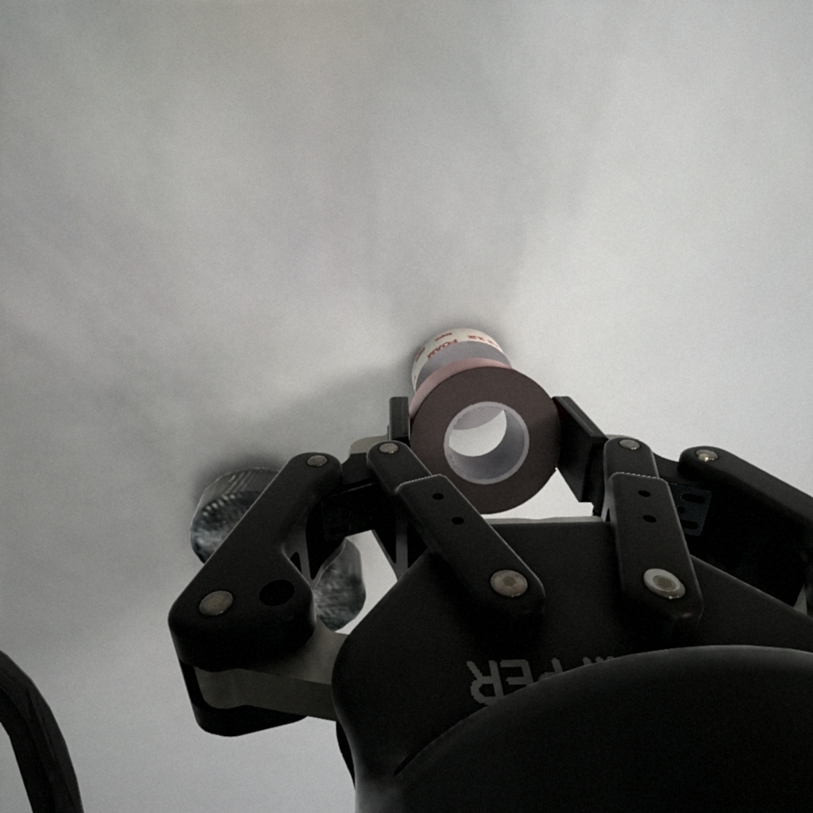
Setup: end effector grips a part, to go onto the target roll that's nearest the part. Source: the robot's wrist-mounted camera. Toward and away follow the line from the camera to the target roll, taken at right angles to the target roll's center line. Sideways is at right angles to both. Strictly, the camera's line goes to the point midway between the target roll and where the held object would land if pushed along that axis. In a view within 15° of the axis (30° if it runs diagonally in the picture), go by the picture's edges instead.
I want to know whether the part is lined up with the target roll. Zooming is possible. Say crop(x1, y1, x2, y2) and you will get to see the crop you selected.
crop(360, 310, 600, 550)
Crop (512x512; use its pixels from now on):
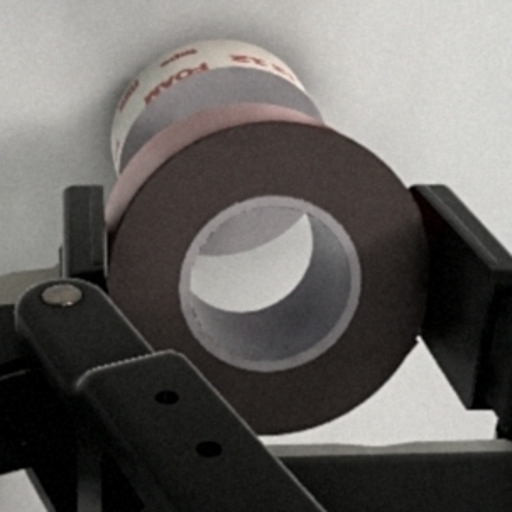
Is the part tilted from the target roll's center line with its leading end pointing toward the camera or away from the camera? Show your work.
If it were straight, the part would be seen about 35° from end-on
It's seen about 17° from end-on
Its back end leans 35 - 17 = 18° toward the camera, so its leading end points away from the camera
=> away
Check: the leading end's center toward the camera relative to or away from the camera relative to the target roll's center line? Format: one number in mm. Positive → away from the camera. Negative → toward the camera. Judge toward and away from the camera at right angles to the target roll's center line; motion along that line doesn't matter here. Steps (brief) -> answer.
Leading end at (244, 246), target roll at (224, 166)
Gap along the axis ≈ 34.6 mm
Pushed straight on, it lands at (209, 160)
Its miss has a component of 11.1 px toward the camera
Scale that way ≈ 4.04 px/mm
Offset = 11.1 / 4.04 = 2.7 mm
=> -2.7
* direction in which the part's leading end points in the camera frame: [-0.03, -0.21, 0.98]
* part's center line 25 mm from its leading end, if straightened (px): (278, 327)
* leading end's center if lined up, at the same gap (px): (262, 252)
